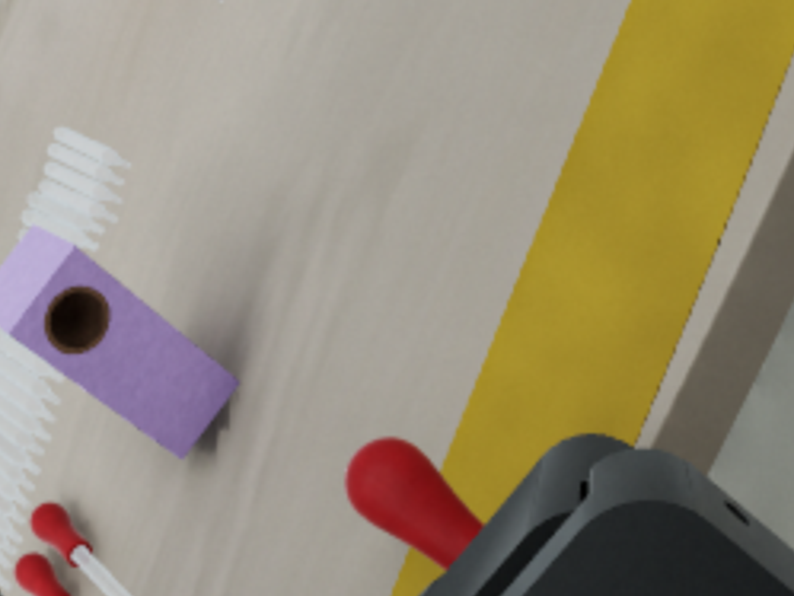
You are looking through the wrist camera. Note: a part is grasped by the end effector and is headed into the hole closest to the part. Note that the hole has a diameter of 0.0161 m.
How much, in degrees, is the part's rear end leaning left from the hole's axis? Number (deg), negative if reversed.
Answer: -20
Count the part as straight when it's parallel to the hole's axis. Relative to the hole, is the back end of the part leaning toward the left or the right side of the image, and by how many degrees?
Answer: Toward the right side, 20 degrees
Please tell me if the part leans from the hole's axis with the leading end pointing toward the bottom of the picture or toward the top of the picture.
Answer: Up
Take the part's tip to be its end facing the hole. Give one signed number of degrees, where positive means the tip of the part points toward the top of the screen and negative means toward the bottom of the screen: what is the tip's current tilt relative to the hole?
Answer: 31
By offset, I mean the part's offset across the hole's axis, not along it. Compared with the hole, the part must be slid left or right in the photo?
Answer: Left
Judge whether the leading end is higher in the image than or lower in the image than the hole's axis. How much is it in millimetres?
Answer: 6.1 mm higher
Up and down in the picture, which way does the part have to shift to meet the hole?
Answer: Down
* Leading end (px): [355, 453]
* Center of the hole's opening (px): [77, 320]
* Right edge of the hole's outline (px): [104, 313]
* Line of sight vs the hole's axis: 24 degrees
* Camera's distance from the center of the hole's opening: 29.2 cm
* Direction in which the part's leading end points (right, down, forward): [-0.75, -0.65, 0.08]
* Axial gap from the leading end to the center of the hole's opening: 128.0 mm
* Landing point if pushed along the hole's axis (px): [96, 293]
